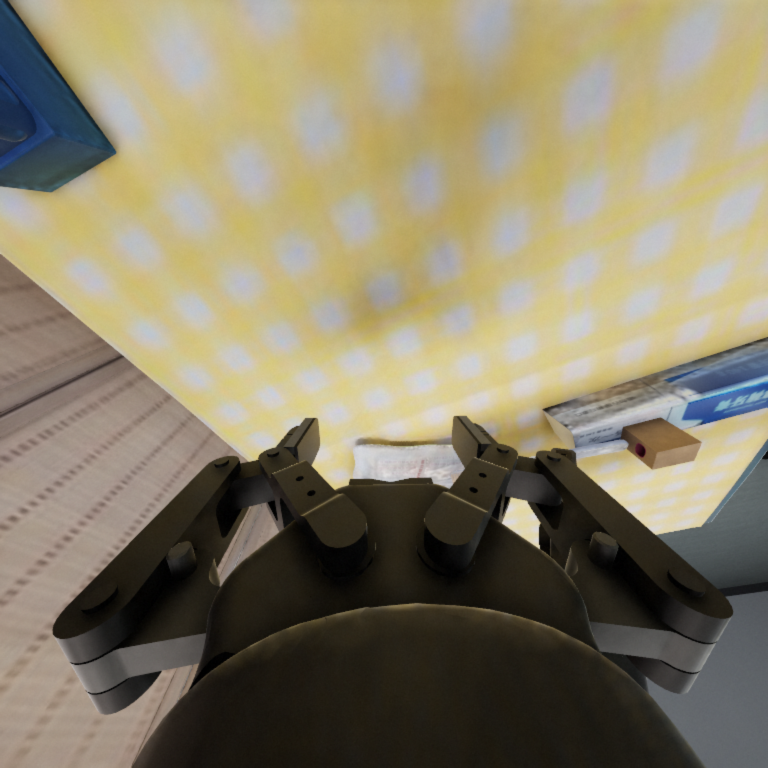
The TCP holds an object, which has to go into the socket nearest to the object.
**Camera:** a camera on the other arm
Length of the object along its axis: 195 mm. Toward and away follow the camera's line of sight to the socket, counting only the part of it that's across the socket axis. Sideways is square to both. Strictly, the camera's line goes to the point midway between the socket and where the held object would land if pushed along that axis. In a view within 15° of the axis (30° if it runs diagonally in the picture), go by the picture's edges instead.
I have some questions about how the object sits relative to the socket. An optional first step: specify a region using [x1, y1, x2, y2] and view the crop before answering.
[560, 390, 660, 490]
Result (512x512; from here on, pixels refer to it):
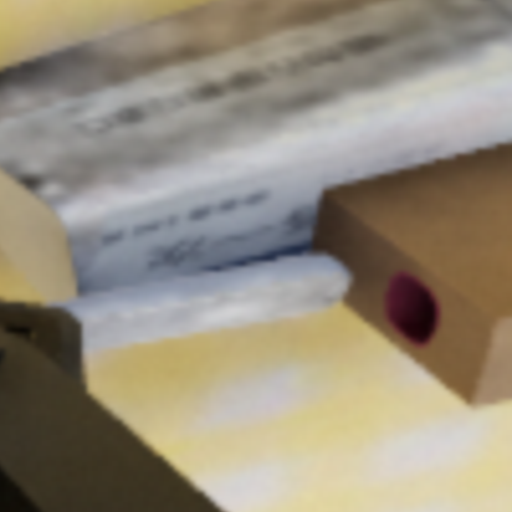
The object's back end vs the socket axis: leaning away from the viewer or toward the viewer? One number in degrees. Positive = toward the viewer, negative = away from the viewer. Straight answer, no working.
-2.1
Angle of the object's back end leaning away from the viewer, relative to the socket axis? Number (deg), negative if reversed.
2.1
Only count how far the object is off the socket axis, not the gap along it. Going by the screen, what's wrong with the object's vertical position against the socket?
It's high
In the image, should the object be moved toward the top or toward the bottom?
Bottom
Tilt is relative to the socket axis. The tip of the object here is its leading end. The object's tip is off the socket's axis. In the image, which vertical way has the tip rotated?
Down
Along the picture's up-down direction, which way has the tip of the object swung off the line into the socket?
Downward
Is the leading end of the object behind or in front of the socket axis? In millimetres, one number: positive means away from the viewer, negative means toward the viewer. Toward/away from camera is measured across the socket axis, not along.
7
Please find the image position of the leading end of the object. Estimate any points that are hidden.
(346, 277)
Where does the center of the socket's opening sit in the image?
(411, 309)
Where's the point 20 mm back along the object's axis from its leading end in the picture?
(236, 295)
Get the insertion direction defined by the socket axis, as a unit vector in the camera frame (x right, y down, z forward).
[0.93, -0.31, -0.18]
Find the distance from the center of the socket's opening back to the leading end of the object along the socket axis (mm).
3
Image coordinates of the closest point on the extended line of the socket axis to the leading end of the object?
(397, 312)
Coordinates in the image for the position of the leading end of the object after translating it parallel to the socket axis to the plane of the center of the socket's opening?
(359, 273)
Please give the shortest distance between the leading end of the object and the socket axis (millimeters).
11
